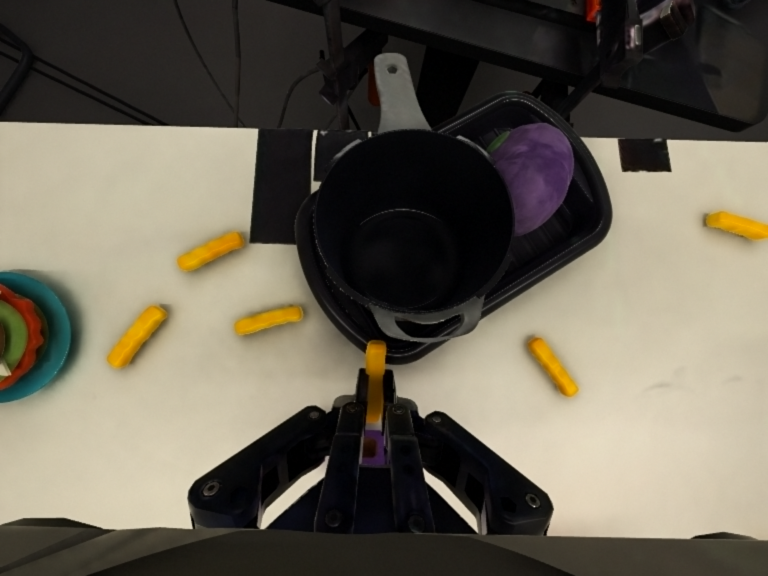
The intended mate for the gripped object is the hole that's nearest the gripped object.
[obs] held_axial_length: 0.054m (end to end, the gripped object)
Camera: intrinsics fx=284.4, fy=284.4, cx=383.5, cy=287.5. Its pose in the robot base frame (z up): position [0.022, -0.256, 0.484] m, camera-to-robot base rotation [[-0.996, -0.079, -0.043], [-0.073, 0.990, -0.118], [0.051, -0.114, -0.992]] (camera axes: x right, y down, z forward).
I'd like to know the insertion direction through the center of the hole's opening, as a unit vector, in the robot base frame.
[-0.01, 0.87, -0.50]
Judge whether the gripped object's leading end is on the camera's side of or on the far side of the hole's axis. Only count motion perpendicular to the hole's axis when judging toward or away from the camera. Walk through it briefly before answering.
Leading end at (370, 419), hole at (365, 447)
Gap along the axis ≈ 20.7 mm
Pushed straight in, it lands at (369, 441)
Its miss has a component of 6.2 px away from the camera
Scale that way ≈ 1.32 px/mm
Offset = 6.2 / 1.32 = 4.7 mm
So: far side
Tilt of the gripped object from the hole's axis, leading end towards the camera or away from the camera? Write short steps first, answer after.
Leading end at (370, 419)
50 mm back along its center line: (376, 347)
If it were straight, that would be at (375, 357)
The difference has a component of 12.2 px away from the camera
At about 0.99 px/mm, that's 12.2 / 0.99 = 12.3 mm
Its back end leans asin(12.3 / 50) = 14° that way, so its leading end points towards the camera
So: towards
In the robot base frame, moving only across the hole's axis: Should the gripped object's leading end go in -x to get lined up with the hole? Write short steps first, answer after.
Move right ≈ -1.9 mm, along [-1.00, 0.00, 0.03]
Move away from the camera ≈ -4.6 mm, along [-0.03, -0.50, -0.86]
x: -1.9 × -1.0 + -4.6 × -0.03 = 2.0 mm
So: no
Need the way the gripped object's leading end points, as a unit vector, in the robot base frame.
[-0.01, 0.96, -0.27]
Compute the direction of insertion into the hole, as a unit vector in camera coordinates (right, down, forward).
[-0.08, 0.91, 0.40]
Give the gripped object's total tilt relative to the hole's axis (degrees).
14
